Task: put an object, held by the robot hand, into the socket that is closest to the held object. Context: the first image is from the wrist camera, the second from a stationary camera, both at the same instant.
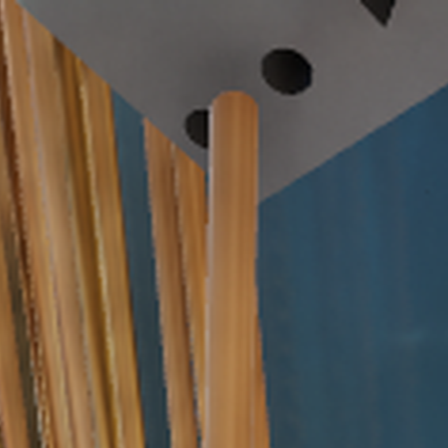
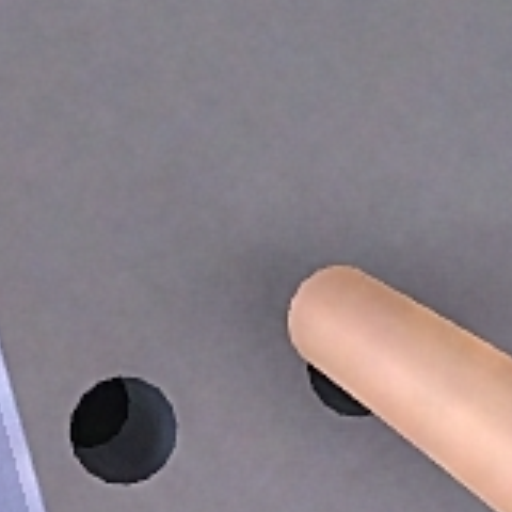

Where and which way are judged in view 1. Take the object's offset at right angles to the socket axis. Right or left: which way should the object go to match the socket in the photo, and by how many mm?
Right, 6 mm

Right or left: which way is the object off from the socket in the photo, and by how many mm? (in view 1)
Left, 6 mm

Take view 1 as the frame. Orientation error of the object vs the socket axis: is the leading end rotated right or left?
left

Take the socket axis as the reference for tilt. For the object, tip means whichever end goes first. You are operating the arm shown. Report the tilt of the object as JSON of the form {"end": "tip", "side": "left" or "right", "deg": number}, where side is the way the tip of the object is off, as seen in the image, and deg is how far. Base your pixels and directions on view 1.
{"end": "tip", "side": "left", "deg": 14}

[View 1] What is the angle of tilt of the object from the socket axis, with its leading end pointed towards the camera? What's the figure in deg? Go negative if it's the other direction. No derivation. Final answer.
6

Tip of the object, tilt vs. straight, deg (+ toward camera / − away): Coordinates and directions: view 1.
6°
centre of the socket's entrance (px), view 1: (286,71)
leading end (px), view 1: (234,106)
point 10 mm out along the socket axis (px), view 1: (272,123)
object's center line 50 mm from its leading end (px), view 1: (228,424)
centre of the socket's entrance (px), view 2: (357,364)
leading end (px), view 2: (333,315)
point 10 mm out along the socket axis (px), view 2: (404,371)
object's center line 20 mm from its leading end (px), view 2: (474,410)
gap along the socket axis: 9 mm
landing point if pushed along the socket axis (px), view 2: (297,313)
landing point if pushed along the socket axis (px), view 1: (248,61)
